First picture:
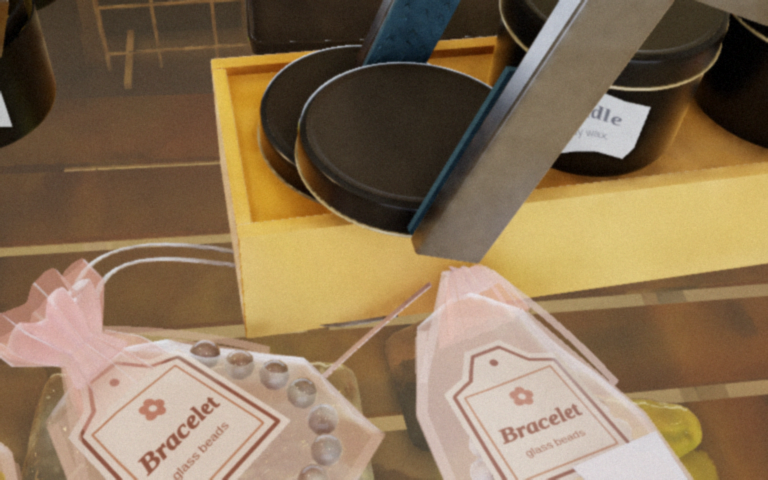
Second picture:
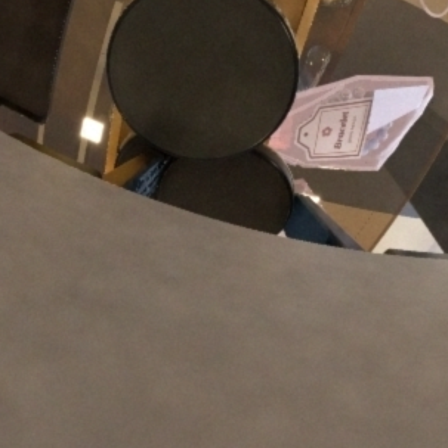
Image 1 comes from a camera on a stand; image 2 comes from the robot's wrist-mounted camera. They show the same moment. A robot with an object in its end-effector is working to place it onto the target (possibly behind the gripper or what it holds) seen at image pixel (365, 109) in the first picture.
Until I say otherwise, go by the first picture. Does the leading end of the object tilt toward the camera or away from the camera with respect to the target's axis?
toward

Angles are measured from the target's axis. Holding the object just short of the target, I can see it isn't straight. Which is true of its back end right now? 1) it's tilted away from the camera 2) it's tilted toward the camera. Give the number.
1

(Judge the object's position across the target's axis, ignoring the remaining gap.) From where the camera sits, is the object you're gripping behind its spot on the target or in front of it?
In front

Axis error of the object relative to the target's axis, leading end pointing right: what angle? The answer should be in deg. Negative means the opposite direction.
0.4
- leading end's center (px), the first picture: (411, 155)
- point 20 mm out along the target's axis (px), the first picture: (370, 57)
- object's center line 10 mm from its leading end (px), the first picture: (415, 128)
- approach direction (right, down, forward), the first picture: [-0.08, 0.64, 0.77]
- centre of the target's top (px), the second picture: (173, 186)
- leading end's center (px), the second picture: (225, 192)
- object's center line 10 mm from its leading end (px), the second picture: (223, 203)
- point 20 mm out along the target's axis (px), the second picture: (166, 210)
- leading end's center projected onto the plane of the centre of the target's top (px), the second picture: (226, 187)
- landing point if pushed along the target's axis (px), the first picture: (410, 165)

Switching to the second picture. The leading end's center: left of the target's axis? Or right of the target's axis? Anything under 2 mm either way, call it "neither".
right

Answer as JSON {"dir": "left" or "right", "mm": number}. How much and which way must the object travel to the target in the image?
{"dir": "left", "mm": 26}

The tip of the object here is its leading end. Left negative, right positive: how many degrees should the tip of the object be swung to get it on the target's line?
-4.1°

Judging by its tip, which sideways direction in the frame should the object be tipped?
Left
